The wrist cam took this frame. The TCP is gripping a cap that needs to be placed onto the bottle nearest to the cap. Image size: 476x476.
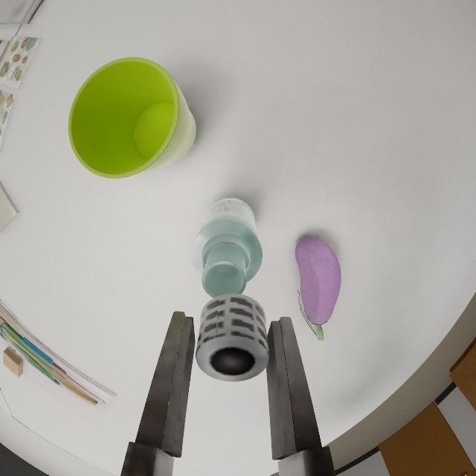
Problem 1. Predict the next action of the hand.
Tilt the cap's back end 2° to the near side, pivoting on its leading end. Move the cap 4.8 mm left and 11.0 mm to the near side. Then slide it straight on.

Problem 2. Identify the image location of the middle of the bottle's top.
[223, 281]

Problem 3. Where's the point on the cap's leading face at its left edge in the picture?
[200, 318]

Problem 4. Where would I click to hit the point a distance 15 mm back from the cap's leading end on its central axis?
[232, 345]

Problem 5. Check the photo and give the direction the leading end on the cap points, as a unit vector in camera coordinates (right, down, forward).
[0.00, -0.34, 0.94]

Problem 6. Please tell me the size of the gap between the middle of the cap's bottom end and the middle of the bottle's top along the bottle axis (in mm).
13.5

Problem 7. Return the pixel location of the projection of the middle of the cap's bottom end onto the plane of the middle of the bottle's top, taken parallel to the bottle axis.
[233, 303]
